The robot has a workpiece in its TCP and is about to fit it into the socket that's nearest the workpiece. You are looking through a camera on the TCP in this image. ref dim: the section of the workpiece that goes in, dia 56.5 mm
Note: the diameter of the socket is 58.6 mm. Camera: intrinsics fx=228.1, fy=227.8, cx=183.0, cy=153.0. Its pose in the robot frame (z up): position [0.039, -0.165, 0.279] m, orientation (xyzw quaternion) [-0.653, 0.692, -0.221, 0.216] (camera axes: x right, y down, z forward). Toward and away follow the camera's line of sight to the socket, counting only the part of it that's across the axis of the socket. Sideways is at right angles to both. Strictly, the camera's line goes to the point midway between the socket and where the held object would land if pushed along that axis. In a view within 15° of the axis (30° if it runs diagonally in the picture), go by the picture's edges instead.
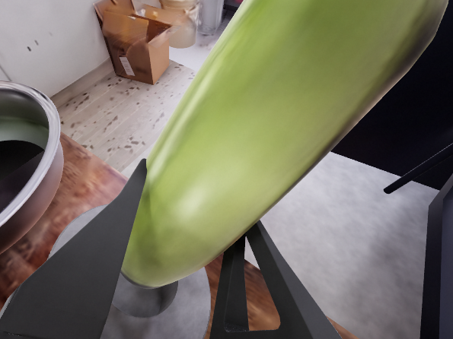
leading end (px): (145, 255)
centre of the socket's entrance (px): (141, 268)
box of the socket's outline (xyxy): [97, 231, 178, 317]
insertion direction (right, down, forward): [-0.51, 0.75, 0.43]
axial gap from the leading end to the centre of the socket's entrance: 0.0095 m
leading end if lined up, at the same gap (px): (147, 260)

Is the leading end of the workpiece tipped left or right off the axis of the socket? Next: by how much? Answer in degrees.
0 degrees

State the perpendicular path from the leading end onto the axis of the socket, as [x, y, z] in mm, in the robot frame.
[-3.7, -1.5, 0.5]

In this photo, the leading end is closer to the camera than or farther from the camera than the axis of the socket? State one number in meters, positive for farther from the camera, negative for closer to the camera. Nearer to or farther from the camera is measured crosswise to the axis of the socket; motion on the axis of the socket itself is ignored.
0.0023

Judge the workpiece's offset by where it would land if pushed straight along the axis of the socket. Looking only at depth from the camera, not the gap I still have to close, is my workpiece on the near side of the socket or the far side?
It's on the far side.

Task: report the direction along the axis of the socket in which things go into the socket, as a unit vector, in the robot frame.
[-0.33, 0.54, -0.78]

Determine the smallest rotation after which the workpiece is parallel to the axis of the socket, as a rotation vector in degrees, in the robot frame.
[1, 1, 0]

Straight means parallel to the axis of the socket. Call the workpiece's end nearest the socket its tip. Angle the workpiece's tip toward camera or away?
toward

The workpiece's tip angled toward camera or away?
away

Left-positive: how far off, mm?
3.3 mm
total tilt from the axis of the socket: 2 degrees
